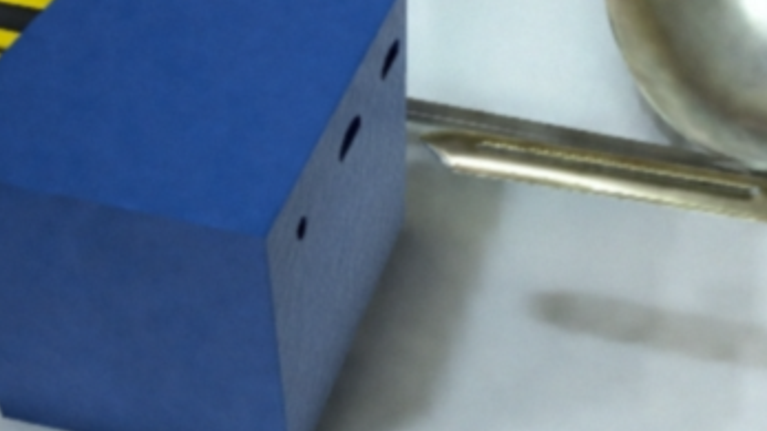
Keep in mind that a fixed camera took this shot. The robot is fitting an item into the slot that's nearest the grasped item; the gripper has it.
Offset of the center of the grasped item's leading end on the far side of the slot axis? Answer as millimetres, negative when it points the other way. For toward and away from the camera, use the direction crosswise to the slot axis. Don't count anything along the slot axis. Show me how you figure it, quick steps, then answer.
Leading end at (419,136), slot at (349,135)
Gap along the axis ≈ 11.6 mm
Pushed straight in, it lands at (349,122)
Its miss has a component of 3.1 px closer to the camera
Scale that way ≈ 1.63 px/mm
Offset = 3.1 / 1.63 = 1.9 mm
=> -1.9
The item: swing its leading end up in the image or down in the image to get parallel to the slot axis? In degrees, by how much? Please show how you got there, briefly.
Leading end at (419,136)
50 mm back along its center line: (725,198)
If it were straight, that would be at (725,200)
The difference has a component of 2.1 px up in the image
At about 6.28 px/mm, that's 2.1 / 6.28 = 0.3 mm
Its back end leans asin(0.3 / 50) = 0° that way
=> 0 deg
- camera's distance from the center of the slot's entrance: 19.6 cm
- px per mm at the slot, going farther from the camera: 1.6
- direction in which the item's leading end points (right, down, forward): [-0.98, -0.20, 0.03]
